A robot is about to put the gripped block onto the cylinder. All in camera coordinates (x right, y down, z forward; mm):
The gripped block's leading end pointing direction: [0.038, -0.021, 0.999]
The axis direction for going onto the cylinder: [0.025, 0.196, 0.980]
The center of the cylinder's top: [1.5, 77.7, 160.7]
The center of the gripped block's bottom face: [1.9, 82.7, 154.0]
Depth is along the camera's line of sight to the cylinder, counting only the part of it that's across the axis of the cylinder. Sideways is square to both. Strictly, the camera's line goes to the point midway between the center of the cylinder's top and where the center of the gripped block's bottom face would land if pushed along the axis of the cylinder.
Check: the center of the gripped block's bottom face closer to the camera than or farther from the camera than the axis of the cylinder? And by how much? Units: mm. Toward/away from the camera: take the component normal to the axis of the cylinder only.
farther, 6.2 mm
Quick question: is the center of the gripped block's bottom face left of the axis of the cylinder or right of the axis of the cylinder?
right
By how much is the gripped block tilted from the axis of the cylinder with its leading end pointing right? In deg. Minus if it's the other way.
0
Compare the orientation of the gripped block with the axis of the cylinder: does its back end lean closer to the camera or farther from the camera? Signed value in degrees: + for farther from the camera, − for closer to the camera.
13
